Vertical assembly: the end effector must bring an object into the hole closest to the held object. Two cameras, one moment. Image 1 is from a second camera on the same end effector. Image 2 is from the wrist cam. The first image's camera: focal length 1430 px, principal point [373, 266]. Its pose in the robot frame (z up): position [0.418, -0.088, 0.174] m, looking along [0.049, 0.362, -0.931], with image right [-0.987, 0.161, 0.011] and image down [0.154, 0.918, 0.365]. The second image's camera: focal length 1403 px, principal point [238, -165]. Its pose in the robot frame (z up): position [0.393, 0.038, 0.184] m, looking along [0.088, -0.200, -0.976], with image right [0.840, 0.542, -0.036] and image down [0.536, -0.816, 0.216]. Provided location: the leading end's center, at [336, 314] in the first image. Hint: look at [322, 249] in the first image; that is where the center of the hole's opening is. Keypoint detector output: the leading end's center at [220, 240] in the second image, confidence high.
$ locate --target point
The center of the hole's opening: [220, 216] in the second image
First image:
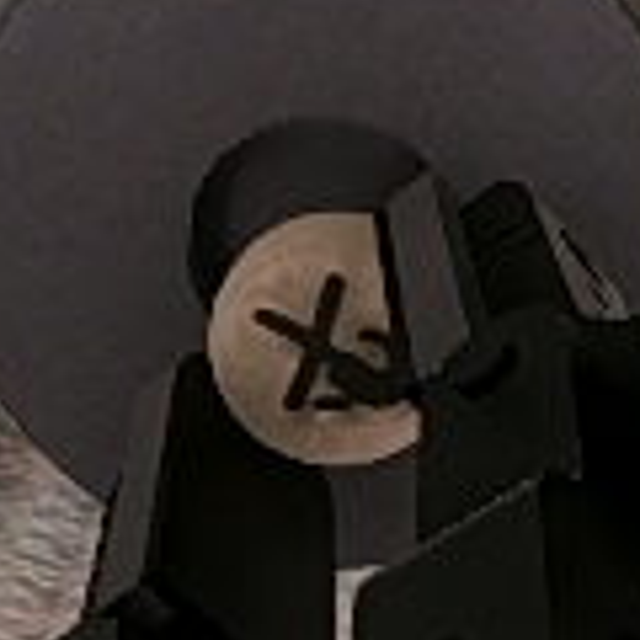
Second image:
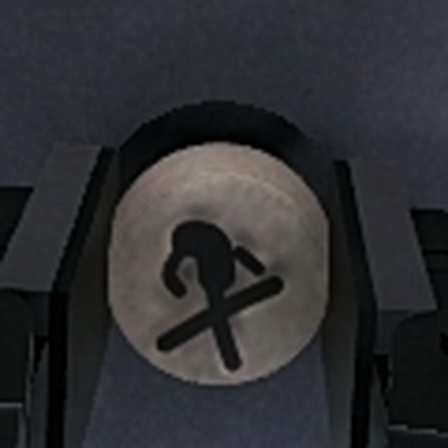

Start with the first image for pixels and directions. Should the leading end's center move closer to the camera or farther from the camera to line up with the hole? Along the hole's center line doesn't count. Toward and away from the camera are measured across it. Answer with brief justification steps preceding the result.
The first image: leading end at [336, 314], hole at [322, 249]
The second image: leading end at [220, 240], hole at [220, 216]
Let g be the gap along the axis, d the offset away from the first image's camera, and s the offset to the right in the first image
s ≈ 1.8 mm
In the first image it looks 6.6 mm out along the axis: 0.35 g + 0.93 d - 0.02 s = 6.6
In the second image it looks 2.5 mm out along the axis: 0.47 g - 0.68 d - 0.57 s = 2.5
Solving: g = 11.5 mm, d = 2.8 mm
Final answer: closer

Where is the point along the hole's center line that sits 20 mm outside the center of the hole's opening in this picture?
[317, 322]

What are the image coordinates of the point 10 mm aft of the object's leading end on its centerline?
[339, 361]

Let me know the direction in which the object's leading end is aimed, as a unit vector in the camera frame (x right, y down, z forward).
[-0.05, -0.42, 0.90]

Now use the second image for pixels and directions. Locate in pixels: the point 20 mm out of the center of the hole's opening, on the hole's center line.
[211, 306]

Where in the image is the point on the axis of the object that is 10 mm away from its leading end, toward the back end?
[218, 281]

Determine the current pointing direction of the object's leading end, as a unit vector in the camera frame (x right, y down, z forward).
[0.02, -0.14, 0.99]

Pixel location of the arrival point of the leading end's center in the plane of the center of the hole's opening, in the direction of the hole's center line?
[225, 192]

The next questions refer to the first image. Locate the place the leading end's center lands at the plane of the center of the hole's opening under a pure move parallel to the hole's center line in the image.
[338, 272]
